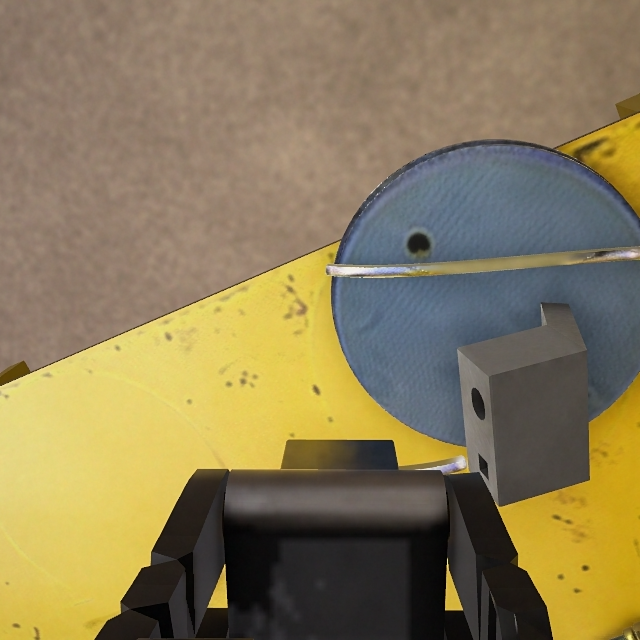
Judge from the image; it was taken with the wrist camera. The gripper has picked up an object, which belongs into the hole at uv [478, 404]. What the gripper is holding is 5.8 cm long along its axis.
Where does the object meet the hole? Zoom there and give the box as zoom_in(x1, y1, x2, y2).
zoom_in(320, 320, 550, 550)
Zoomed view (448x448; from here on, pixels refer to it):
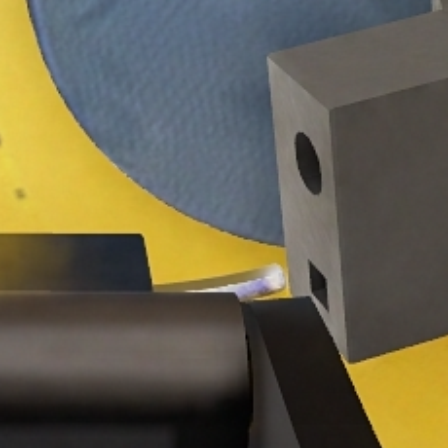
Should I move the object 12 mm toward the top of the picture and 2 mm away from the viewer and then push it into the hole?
Not yet. Swing the object's rear end 8° toward the bottom of the picture, pivoting on its leading end. Then make that move, and slide it straight in.
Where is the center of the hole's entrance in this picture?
(308, 163)
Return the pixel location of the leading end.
(284, 277)
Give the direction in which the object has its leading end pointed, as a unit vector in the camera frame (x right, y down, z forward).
[0.99, -0.10, 0.13]
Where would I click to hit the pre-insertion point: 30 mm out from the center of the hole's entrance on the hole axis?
(71, 227)
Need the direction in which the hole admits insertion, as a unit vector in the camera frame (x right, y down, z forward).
[0.96, -0.23, 0.17]
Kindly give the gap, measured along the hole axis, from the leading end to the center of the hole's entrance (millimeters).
8
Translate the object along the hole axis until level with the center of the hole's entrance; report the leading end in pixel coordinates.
(344, 260)
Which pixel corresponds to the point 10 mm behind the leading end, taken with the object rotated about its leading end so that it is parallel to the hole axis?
(204, 300)
